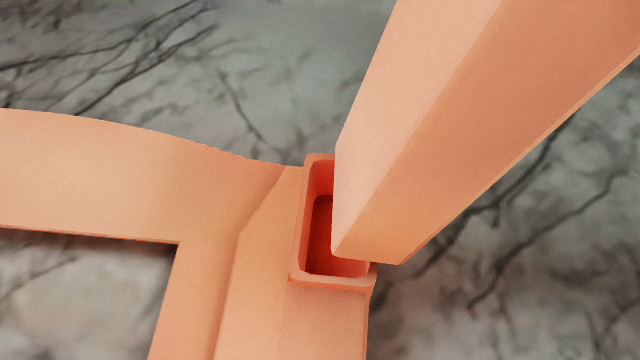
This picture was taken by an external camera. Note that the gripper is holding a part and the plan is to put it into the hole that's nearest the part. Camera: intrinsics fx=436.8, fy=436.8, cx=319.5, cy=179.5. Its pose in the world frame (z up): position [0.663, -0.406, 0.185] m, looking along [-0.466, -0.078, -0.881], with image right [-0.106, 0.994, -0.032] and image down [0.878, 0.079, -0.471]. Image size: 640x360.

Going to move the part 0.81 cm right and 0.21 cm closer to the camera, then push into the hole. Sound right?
Not yet. That move goes the wrong way. Tilt the part's top 13.3° left and 3.3° closer to the camera, pivoting on its bottom. Roll it 2.6° clockwise, as seen from its top. Move the part 0.81 cm left and 0.21 cm closer to the camera. Then push it straight in.
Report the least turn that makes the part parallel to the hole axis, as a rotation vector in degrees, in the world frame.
[13, 3, 0]
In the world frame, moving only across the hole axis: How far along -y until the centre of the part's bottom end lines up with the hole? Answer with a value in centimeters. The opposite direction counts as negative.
0.81
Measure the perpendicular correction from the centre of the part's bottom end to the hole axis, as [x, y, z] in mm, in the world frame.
[2.1, -8.1, 0.0]
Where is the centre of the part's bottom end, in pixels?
[368, 198]
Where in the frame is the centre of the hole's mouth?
[338, 214]
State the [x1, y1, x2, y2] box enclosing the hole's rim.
[295, 157, 376, 280]
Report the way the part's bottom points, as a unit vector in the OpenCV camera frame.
[-0.20, 0.49, 0.85]
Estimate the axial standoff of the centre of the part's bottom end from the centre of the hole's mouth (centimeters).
0.79 cm
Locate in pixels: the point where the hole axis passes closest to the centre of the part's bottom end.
[338, 203]
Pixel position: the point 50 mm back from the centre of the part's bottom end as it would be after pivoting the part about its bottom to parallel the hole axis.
[387, 74]
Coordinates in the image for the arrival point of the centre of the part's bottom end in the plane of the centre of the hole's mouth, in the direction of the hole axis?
[366, 210]
